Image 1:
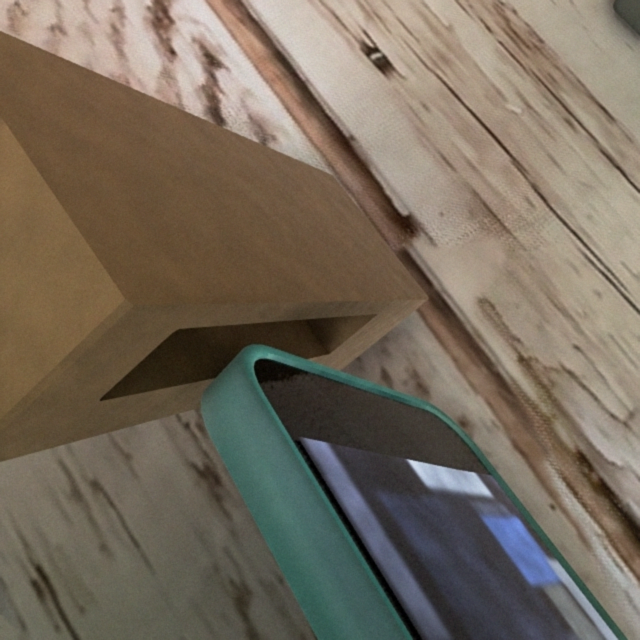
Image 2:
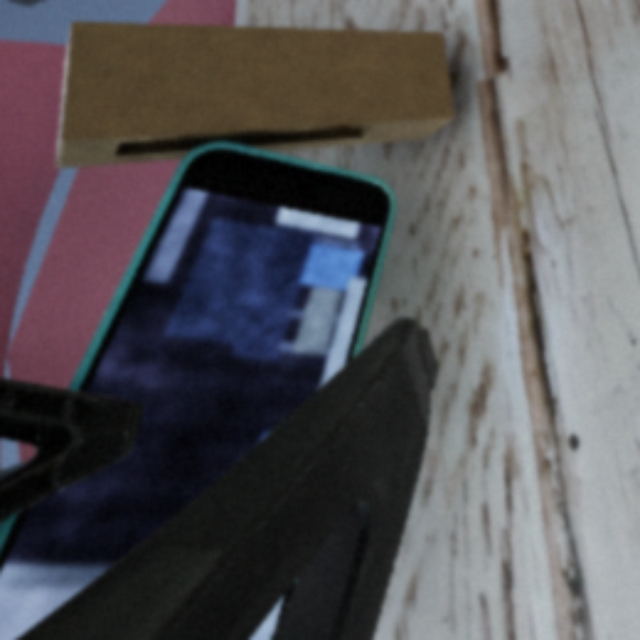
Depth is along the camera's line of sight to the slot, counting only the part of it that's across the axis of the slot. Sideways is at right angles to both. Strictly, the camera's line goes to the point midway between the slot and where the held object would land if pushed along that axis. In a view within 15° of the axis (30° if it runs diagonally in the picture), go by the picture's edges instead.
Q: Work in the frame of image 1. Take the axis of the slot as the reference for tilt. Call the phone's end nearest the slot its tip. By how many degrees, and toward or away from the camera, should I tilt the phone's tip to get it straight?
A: 22 degrees, toward the camera.
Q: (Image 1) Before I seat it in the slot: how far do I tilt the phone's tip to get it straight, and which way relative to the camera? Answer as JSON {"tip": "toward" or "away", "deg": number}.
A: {"tip": "toward", "deg": 22}
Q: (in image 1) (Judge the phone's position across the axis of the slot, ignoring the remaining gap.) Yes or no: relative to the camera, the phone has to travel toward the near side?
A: Yes
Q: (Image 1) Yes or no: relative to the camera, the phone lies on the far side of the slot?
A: Yes
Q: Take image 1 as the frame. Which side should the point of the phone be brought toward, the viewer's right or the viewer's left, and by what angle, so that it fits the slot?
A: The viewer's left, 2°
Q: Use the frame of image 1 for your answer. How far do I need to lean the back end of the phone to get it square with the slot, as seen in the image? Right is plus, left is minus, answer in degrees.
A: 2°
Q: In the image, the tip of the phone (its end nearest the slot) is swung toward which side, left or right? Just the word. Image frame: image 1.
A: right
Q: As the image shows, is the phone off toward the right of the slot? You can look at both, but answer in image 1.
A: Yes
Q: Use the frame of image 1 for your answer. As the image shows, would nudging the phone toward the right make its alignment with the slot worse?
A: Yes
